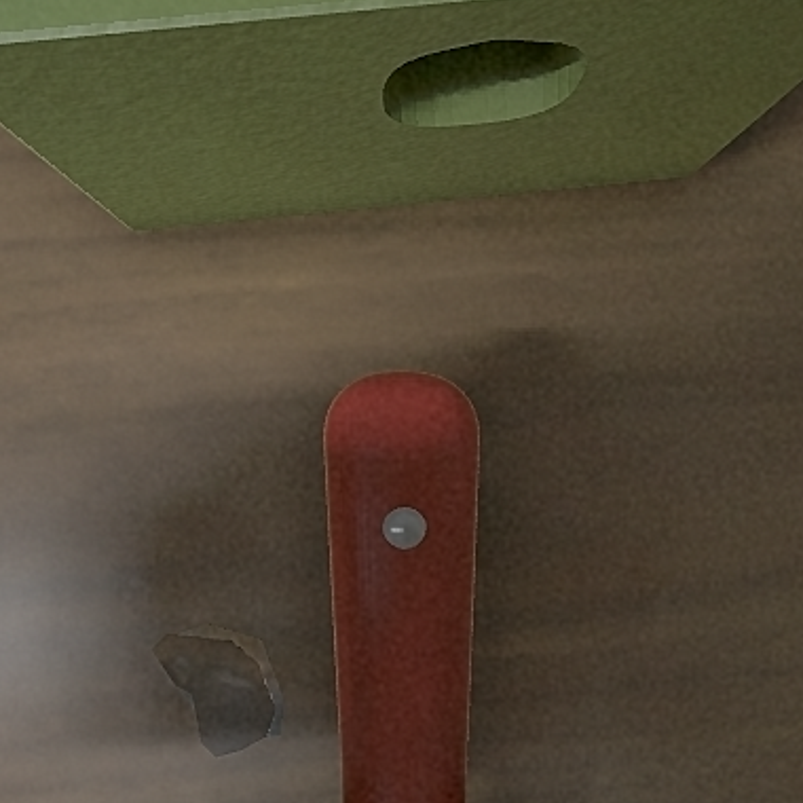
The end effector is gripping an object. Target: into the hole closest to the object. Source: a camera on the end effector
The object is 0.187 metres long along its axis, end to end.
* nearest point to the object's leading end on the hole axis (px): (502, 361)

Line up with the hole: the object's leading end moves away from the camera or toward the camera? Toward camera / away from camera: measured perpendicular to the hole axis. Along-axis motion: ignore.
away

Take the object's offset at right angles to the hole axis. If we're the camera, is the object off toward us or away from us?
toward us
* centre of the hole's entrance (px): (482, 88)

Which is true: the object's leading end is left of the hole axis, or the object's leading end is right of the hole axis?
left

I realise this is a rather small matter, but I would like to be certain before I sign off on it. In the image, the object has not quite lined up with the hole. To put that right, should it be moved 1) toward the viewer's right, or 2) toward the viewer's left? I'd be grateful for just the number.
1

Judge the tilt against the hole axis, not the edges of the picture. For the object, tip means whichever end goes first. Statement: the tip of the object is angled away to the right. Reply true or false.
true

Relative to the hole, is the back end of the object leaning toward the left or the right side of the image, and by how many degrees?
Toward the left side, 6 degrees
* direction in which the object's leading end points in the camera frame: [0.00, -0.98, -0.19]
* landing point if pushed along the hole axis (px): (373, 98)
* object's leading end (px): (401, 371)
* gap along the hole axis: 26.2 mm
